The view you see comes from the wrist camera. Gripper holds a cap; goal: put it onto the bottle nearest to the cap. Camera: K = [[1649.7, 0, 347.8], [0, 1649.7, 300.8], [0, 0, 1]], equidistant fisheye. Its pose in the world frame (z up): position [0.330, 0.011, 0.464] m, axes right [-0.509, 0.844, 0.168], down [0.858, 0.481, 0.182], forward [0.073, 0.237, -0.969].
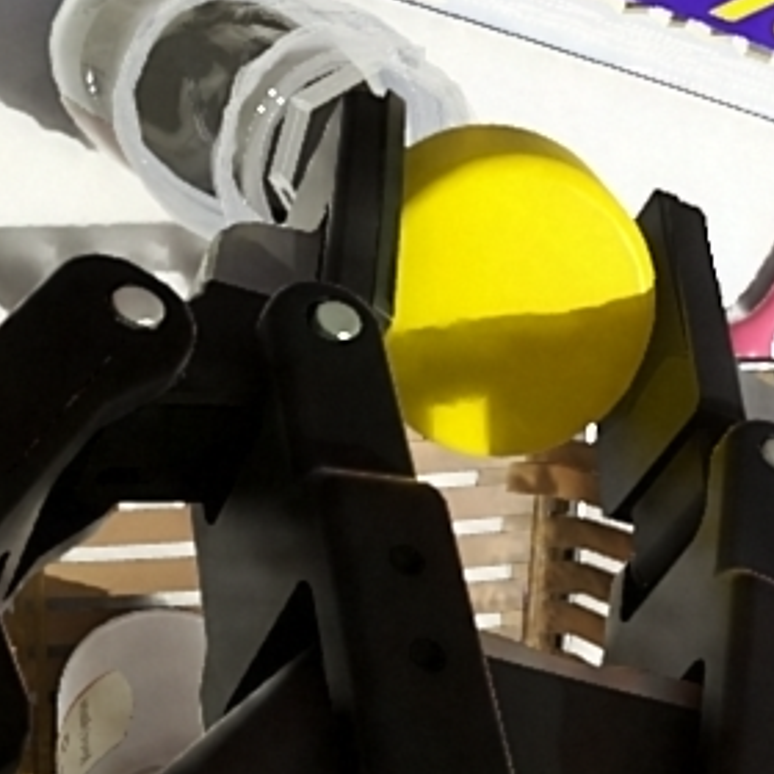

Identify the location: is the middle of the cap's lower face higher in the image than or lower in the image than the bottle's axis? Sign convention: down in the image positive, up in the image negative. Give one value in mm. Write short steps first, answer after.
Leading end at (484, 271), bottle at (390, 171)
Gap along the axis ≈ 31.7 mm
Pushed straight on, it lands at (427, 233)
Its miss has a component of 62.5 px down in the image
Scale that way ≈ 7.28 px/mm
Offset = 62.5 / 7.28 = 8.6 mm
Final answer: 8.6
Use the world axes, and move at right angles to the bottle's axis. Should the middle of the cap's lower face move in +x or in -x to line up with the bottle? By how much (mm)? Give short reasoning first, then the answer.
Move right ≈ -5.2 mm, along [-0.52, 0.86, 0.00]
Move down in the image ≈ -8.6 mm, along [0.86, 0.52, 0.00]
x: -5.2 × -0.52 + -8.6 × 0.86 = -4.7 mm
Final answer: -x, 4.7 mm
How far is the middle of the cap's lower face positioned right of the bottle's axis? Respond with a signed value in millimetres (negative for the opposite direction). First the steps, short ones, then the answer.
Leading end at (484, 271), bottle at (390, 171)
Gap along the axis ≈ 31.7 mm
Pushed straight on, it lands at (427, 233)
Its miss has a component of 37.1 px right
Scale that way ≈ 7.19 px/mm
Offset = 37.1 / 7.19 = 5.2 mm
Final answer: 5.2
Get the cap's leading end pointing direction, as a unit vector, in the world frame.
[-0.13, -0.01, -0.99]
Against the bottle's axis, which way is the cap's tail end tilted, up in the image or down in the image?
down
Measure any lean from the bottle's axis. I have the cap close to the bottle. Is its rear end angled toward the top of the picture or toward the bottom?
Bottom
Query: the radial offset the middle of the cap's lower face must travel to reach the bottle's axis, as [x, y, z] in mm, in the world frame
[-4.7, -8.9, 0.0]
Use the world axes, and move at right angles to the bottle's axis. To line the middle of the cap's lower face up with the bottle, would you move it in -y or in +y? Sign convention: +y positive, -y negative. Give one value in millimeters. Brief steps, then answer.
Move right ≈ -5.2 mm, along [-0.52, 0.86, 0.00]
Move down in the image ≈ -8.6 mm, along [0.86, 0.52, 0.00]
y: -5.2 × 0.86 + -8.6 × 0.52 = -8.9 mm
Final answer: -8.9
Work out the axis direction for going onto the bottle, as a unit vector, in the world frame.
[0.00, 0.00, -1.00]
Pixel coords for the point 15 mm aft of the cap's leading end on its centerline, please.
(510, 309)
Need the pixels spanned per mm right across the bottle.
7.2
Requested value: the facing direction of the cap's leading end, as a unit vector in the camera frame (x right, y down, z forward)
[-0.11, -0.30, 0.95]
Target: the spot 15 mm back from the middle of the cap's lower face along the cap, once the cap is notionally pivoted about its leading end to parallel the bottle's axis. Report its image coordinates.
(518, 293)
